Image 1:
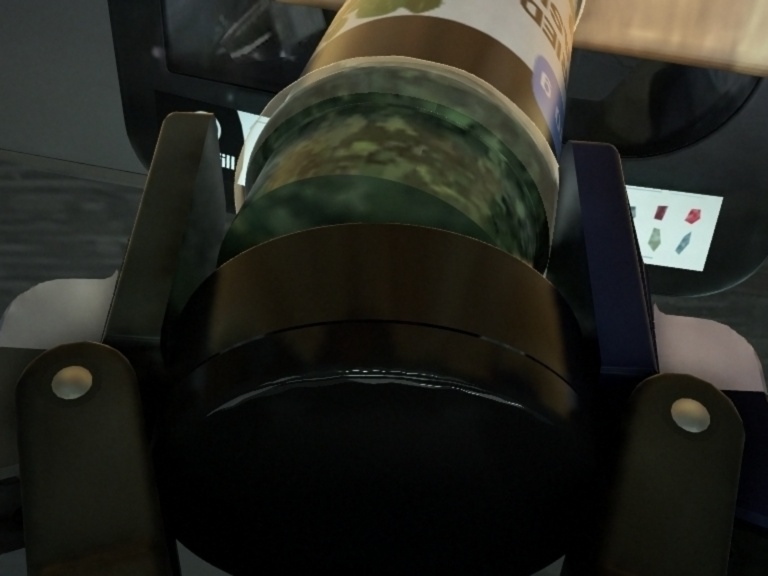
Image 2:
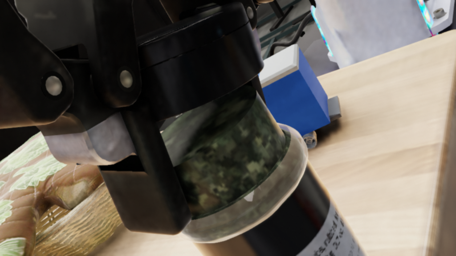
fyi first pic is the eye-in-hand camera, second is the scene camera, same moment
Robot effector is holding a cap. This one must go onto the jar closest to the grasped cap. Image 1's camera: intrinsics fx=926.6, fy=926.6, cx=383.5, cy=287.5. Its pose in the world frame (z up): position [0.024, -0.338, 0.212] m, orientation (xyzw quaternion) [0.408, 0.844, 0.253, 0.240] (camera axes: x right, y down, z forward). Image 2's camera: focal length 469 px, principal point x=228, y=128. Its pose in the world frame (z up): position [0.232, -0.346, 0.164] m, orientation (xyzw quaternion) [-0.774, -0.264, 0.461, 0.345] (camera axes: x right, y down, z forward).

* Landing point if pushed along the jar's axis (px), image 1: x=393, y=316
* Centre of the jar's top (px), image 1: x=367, y=309
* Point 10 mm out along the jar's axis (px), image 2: x=178, y=99
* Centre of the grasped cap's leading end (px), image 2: x=185, y=93
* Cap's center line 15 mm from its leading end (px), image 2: x=166, y=46
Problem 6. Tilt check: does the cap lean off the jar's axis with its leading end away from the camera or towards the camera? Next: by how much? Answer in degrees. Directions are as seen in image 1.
Towards, 5.5 degrees
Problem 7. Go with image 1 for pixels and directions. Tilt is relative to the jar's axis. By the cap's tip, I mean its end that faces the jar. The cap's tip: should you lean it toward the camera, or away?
away
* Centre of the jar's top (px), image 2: x=197, y=126
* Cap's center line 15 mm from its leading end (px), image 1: x=375, y=474
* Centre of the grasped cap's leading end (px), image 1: x=378, y=368
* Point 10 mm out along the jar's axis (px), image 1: x=349, y=361
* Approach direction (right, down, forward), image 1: [0.20, -0.62, 0.76]
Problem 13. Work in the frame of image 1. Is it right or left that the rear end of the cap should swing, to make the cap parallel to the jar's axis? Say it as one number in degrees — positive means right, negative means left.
-11.9
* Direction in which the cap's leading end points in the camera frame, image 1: [0.02, -0.74, 0.68]
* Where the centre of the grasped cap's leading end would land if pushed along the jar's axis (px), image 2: x=203, y=119
